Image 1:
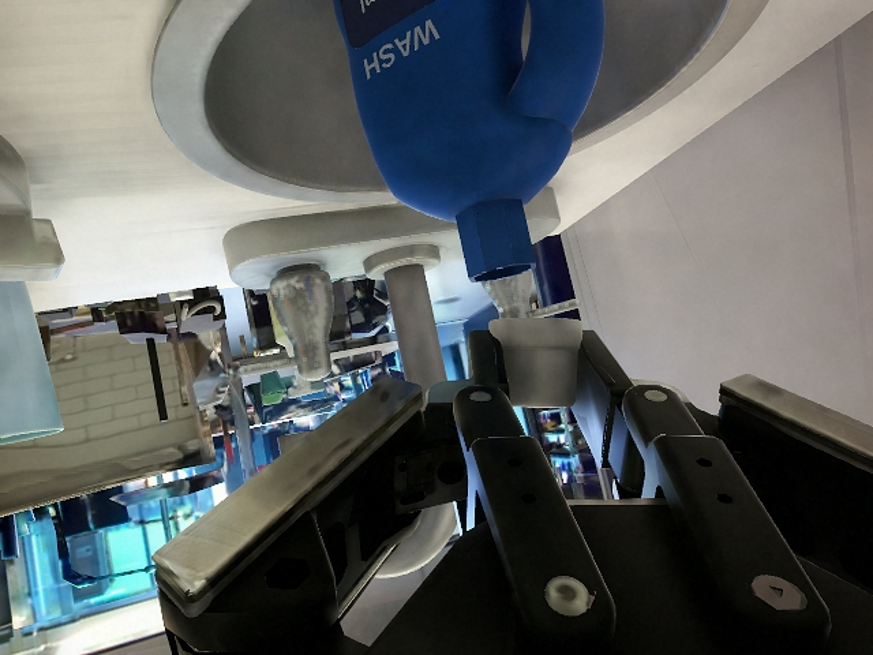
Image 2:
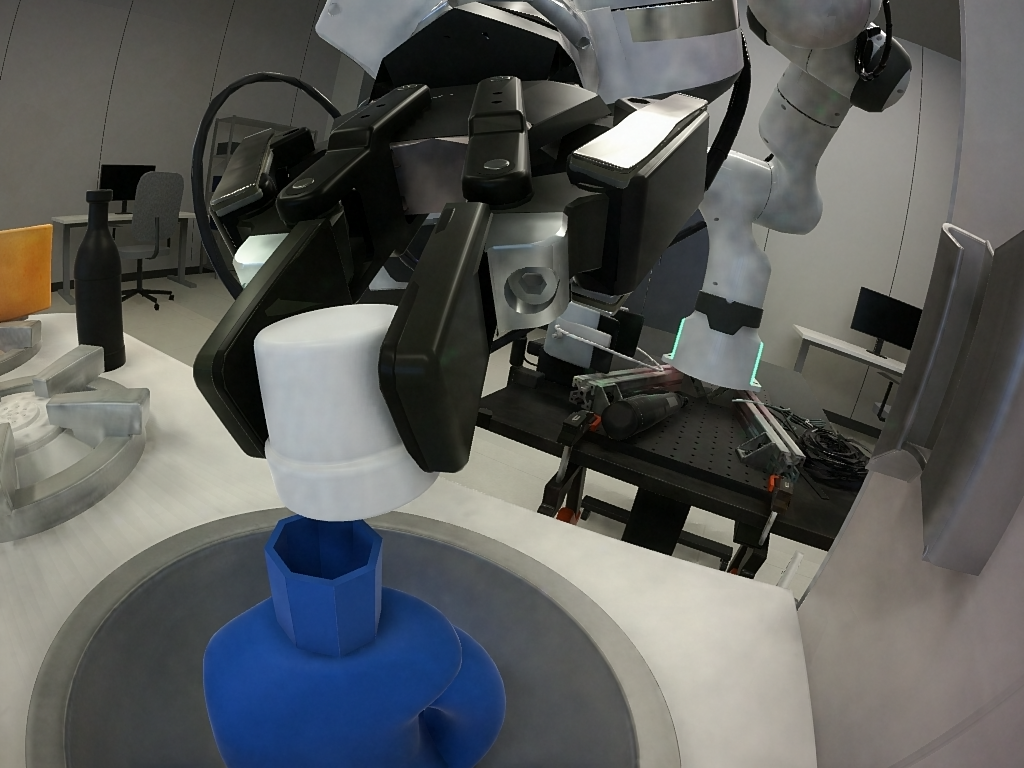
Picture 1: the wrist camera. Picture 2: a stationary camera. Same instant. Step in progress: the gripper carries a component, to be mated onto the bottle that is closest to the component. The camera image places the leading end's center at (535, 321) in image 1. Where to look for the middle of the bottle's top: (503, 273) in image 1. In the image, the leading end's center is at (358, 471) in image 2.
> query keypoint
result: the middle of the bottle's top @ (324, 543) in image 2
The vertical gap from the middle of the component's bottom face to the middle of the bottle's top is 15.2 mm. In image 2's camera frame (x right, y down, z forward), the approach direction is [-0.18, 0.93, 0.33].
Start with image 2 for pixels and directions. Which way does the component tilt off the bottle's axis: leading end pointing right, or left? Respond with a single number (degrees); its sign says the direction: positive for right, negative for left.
13

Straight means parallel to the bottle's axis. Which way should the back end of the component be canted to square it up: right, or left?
It should be canted right.
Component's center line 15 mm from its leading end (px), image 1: (535, 376)
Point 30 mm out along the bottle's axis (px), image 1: (527, 378)
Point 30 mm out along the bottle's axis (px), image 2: (324, 373)
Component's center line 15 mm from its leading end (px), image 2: (339, 376)
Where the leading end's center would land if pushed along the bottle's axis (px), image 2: (357, 548)
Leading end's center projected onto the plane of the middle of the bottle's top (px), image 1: (522, 268)

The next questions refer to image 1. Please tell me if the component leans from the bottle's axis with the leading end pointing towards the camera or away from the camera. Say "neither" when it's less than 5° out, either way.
neither

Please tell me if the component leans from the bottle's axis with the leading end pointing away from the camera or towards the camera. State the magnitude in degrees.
0°
